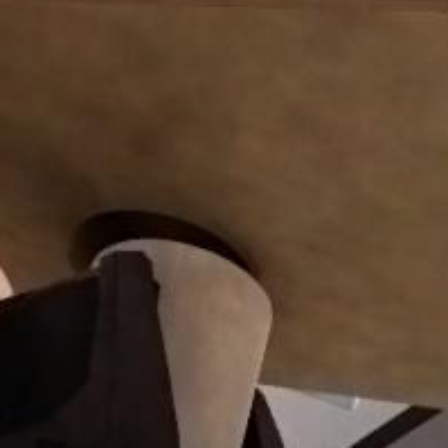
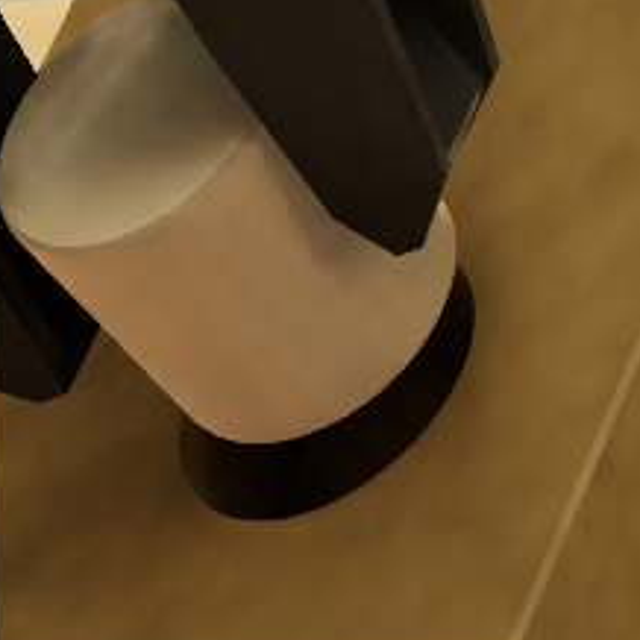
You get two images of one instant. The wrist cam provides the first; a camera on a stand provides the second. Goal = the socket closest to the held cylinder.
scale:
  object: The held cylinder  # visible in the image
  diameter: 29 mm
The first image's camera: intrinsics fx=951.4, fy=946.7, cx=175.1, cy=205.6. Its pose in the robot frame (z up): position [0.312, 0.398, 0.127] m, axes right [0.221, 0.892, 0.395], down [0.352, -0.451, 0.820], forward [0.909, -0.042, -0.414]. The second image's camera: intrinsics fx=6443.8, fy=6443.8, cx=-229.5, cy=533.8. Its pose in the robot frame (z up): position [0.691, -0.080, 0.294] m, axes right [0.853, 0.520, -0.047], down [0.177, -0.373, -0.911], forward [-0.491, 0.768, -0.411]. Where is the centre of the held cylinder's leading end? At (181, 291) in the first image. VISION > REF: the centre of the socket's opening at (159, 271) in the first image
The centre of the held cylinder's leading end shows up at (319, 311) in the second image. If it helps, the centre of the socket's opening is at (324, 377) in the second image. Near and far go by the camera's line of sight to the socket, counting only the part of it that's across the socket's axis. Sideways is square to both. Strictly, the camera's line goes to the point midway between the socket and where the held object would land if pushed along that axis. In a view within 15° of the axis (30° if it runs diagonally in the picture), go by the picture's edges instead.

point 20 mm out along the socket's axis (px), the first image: (125, 381)
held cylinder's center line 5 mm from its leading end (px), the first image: (173, 318)
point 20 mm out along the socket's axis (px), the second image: (199, 241)
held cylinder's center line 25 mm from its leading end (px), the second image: (163, 145)
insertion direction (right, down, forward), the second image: [0.59, 0.57, 0.57]
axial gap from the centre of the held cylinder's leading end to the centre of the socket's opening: 3.5 mm
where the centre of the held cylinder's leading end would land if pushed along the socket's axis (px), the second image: (340, 335)
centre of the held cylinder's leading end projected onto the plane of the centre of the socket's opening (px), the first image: (186, 273)
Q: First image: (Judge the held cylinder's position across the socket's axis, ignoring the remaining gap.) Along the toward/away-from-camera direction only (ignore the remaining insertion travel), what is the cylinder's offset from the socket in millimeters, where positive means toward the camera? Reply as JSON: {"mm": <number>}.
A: {"mm": 1.8}
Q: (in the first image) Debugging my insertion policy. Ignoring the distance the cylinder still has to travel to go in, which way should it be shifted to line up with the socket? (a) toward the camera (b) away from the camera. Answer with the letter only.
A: b
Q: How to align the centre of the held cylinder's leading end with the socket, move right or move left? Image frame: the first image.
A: left
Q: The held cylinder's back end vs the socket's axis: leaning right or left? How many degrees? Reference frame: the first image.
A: left, 1°
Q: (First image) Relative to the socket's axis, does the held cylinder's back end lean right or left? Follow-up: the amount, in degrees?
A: left, 1°
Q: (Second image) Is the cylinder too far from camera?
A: Yes
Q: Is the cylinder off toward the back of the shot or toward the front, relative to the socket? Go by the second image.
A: Toward the back
